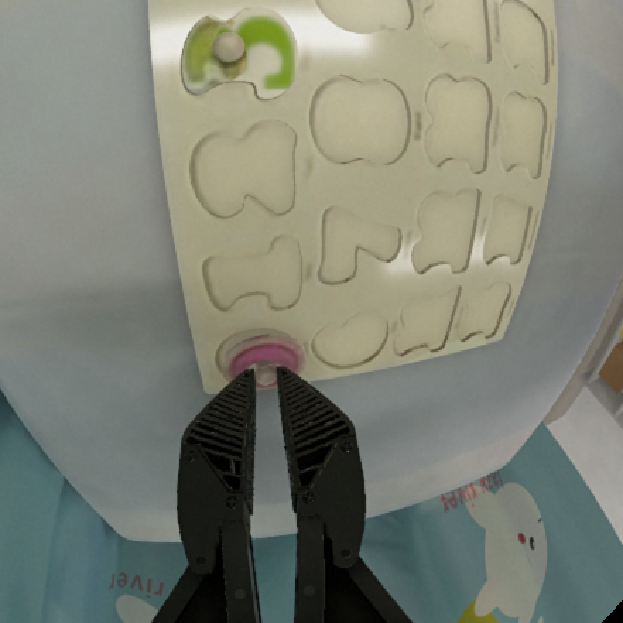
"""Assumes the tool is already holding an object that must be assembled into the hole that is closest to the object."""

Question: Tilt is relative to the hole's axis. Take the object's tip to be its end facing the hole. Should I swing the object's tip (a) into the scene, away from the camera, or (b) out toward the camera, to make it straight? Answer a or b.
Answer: a

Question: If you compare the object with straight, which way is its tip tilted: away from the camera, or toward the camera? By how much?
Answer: Toward the camera, 3 degrees

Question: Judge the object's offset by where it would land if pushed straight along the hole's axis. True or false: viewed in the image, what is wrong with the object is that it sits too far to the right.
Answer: True

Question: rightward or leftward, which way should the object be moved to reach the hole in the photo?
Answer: leftward
